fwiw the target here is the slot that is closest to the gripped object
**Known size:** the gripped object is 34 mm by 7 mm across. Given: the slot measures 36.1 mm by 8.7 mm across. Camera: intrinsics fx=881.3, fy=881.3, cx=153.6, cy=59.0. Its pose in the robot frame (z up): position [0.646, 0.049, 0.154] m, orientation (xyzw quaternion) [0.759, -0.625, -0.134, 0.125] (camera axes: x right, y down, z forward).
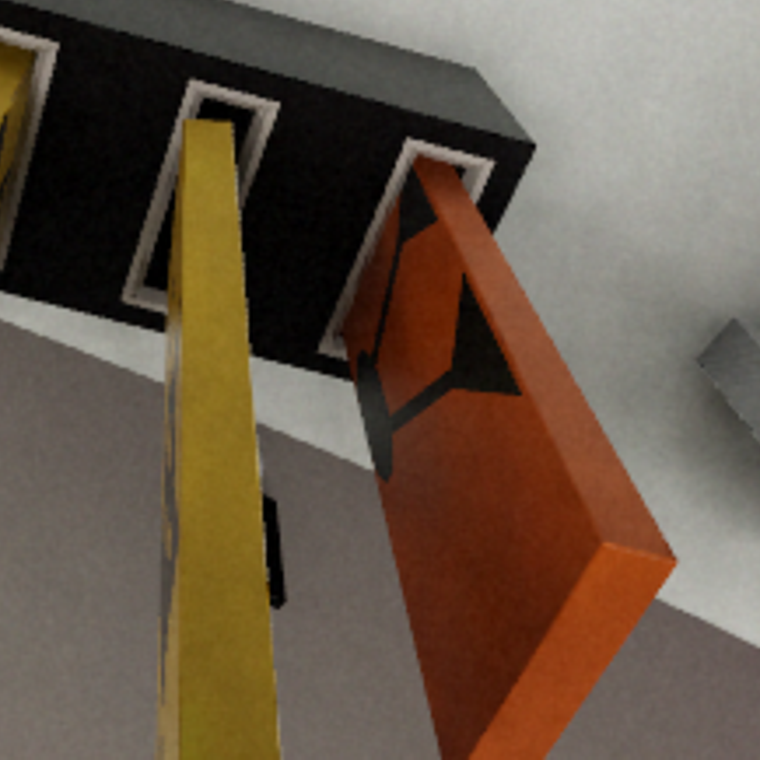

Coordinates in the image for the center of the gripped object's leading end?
(197, 211)
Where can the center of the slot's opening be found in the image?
(196, 207)
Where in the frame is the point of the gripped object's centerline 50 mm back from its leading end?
(203, 533)
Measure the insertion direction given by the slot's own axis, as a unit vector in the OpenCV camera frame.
[0.05, -0.36, 0.93]
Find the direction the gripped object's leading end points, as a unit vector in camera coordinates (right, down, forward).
[0.03, -0.51, 0.86]
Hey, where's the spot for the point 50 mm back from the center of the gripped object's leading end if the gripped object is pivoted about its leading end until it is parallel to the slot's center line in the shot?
(196, 476)
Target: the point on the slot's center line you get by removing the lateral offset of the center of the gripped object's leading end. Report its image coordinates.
(196, 223)
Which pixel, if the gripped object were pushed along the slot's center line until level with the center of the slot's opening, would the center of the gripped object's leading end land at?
(197, 195)
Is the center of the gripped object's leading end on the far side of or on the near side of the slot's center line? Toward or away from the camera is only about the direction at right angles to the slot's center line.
Near side
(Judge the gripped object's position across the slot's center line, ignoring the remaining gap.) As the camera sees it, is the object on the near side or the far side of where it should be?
the near side
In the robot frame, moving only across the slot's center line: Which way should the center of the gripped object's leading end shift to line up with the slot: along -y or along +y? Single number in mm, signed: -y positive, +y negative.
0
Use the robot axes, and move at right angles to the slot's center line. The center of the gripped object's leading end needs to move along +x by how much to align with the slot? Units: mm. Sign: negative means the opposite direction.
-2
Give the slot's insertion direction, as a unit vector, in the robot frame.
[0.00, 0.00, -1.00]
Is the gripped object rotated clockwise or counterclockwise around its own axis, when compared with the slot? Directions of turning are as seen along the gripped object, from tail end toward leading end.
Counterclockwise
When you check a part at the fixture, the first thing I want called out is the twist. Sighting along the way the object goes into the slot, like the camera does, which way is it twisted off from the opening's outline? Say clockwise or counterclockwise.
counterclockwise
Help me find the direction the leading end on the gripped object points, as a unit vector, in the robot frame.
[0.16, 0.05, -0.99]
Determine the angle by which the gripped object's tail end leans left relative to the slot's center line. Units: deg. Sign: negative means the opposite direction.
-1
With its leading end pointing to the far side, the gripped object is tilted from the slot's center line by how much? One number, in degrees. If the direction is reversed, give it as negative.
-10
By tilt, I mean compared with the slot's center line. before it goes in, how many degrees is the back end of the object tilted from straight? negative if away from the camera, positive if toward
-10°
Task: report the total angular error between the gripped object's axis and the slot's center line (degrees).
10°
